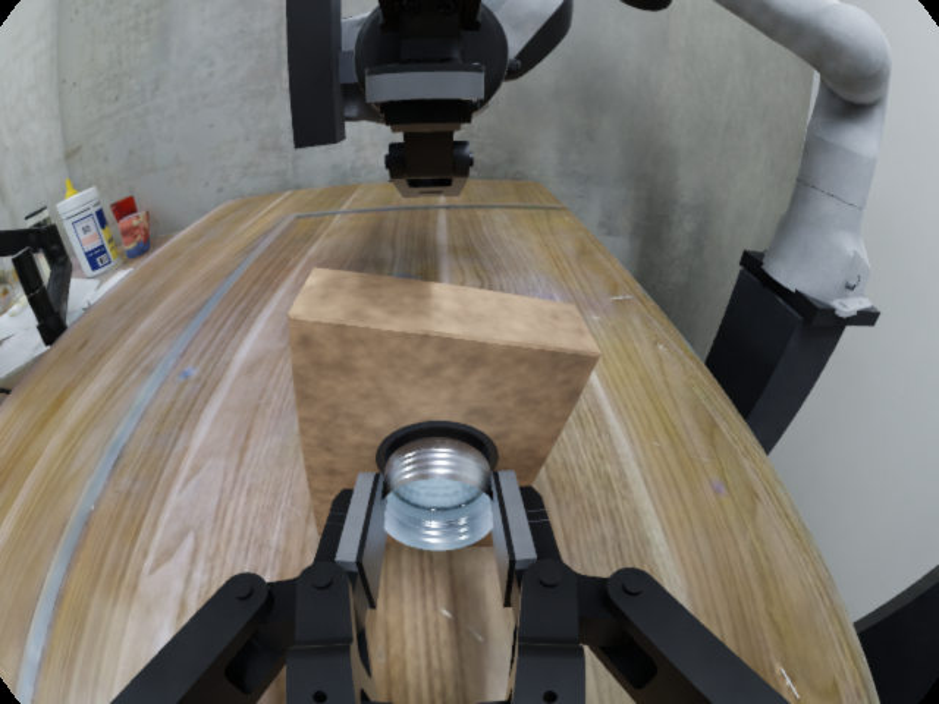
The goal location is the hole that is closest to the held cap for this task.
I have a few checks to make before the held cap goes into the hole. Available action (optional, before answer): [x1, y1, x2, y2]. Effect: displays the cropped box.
[340, 390, 550, 600]
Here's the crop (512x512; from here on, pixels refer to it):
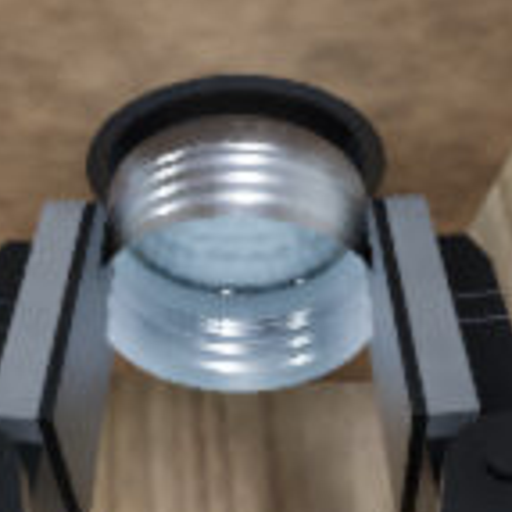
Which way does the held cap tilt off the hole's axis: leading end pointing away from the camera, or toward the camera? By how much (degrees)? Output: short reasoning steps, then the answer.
Leading end at [237, 208]
10 mm back along its center line: [237, 263]
If it were straight, that would be at [239, 270]
The difference has a component of 6.4 px toward the camera
At about 3.99 px/mm, that's 6.4 / 3.99 = 1.6 mm
Its rear end leans asin(1.6 / 10) = 9° that way, so its leading end points away from the camera
So: 9° away
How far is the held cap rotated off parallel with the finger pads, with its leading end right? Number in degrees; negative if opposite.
0
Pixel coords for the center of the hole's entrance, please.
[236, 176]
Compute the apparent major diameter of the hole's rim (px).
260
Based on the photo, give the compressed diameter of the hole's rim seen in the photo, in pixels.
156
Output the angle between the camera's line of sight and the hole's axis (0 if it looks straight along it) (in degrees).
53
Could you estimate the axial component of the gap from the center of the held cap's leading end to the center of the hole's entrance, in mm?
5.5
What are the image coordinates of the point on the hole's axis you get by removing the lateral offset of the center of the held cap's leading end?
[237, 208]
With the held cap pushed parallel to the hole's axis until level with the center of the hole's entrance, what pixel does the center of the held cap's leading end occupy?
[236, 176]
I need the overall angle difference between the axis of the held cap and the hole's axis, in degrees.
9
